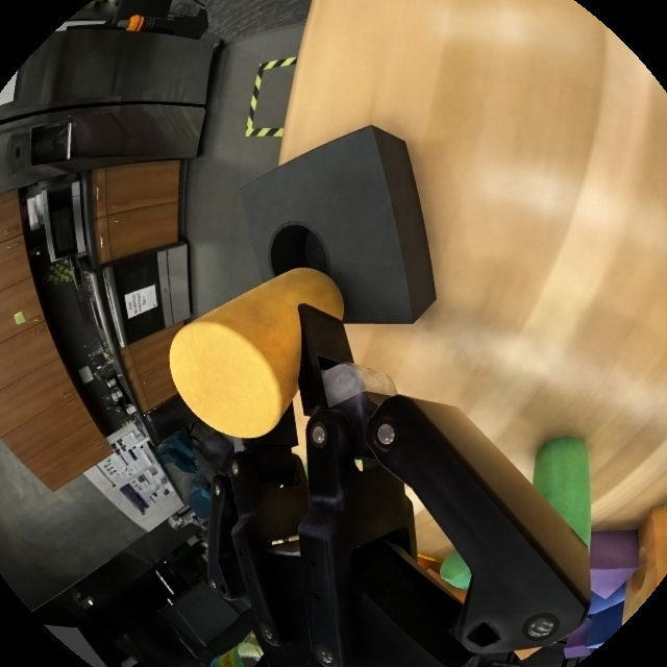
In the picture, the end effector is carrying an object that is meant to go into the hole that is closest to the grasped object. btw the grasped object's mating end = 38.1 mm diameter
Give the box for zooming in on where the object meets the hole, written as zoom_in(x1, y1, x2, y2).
zoom_in(60, 100, 420, 460)
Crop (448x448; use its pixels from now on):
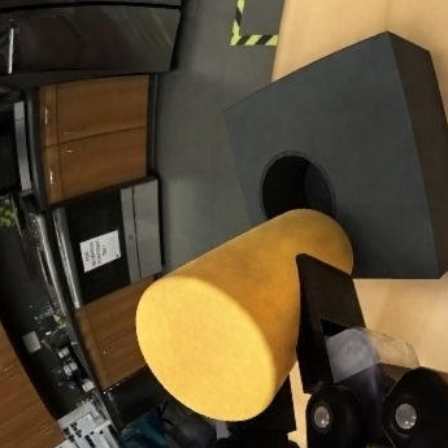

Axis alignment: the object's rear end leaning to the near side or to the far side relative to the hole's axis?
Near side

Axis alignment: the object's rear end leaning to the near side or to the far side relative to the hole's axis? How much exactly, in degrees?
21° to the near side

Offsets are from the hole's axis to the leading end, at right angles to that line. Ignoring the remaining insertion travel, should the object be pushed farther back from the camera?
Yes.
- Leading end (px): (306, 255)
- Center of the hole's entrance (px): (294, 201)
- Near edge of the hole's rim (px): (328, 185)
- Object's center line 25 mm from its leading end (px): (282, 278)
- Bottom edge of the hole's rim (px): (311, 245)
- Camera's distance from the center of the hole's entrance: 14.8 cm
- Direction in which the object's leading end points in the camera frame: [0.24, -0.38, 0.89]
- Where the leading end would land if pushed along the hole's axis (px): (319, 249)
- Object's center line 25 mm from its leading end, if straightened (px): (260, 278)
